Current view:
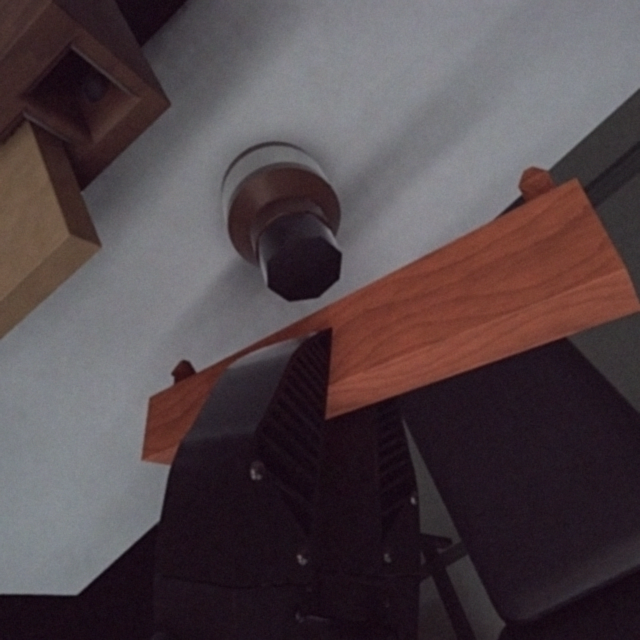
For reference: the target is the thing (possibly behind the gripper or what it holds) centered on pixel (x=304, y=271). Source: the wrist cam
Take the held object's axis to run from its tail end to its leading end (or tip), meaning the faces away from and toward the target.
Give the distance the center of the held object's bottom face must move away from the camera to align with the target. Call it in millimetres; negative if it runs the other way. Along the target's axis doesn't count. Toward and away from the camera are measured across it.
9.9
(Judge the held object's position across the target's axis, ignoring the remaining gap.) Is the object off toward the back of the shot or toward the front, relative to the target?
Toward the front
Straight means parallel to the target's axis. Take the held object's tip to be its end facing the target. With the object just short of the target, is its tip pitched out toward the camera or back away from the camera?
Out toward the camera
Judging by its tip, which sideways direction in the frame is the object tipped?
Right
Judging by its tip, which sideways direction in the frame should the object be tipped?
Left
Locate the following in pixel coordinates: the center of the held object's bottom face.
x=315, y=289
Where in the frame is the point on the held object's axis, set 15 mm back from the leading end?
x=318, y=327
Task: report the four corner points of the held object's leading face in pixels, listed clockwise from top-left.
x=178, y=360, x=532, y=163, x=538, y=174, x=187, y=363
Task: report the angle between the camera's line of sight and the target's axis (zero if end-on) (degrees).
38.0 deg
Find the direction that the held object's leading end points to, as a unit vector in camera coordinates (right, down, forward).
[-0.08, -0.85, 0.52]
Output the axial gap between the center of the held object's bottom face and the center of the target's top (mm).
24.0 mm
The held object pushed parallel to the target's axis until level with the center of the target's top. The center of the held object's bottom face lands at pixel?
x=299, y=251
